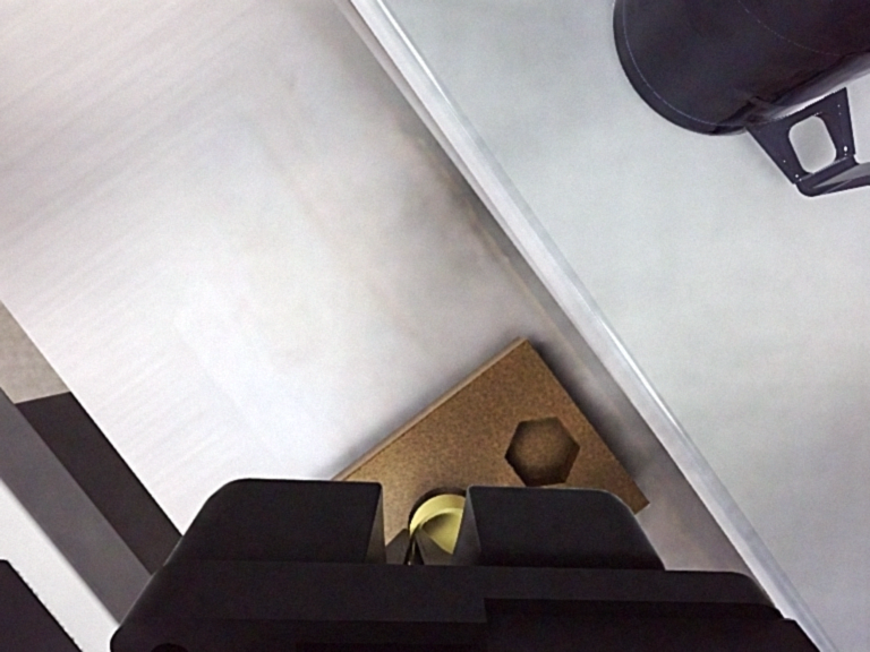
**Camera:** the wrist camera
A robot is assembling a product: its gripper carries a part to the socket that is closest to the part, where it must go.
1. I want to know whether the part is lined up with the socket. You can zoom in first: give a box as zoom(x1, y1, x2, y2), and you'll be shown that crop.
zoom(360, 430, 540, 610)
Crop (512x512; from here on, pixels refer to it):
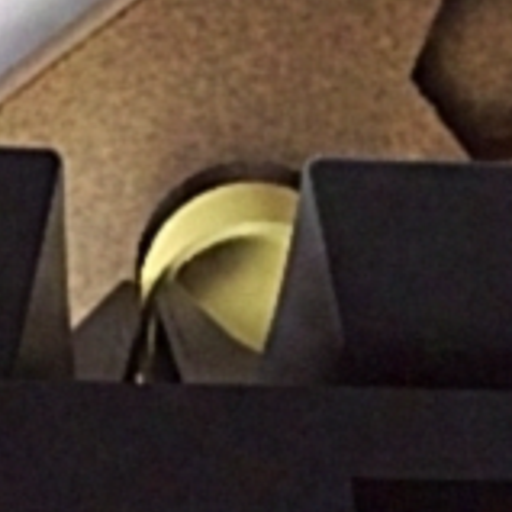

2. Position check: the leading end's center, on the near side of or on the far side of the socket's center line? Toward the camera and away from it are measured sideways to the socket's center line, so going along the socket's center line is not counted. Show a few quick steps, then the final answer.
Leading end at (251, 290), socket at (247, 270)
Gap along the axis ≈ 9.2 mm
Pushed straight in, it lands at (247, 256)
Its miss has a component of 14.4 px to the near side
Scale that way ≈ 6.65 px/mm
Offset = 14.4 / 6.65 = 2.2 mm
Answer: Near side

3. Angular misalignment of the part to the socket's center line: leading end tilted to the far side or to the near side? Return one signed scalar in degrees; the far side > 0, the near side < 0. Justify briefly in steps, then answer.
If it were straight, the part would be seen about 30° from end-on
It's seen about 27° from end-on
Its tail end leans 30 - 27 = 3° to the near side, so its leading end points to the far side
Answer: 3
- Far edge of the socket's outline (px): (260, 379)
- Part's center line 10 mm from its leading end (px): (256, 330)
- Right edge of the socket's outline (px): (357, 255)
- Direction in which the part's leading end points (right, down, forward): [-0.03, 0.01, 1.00]
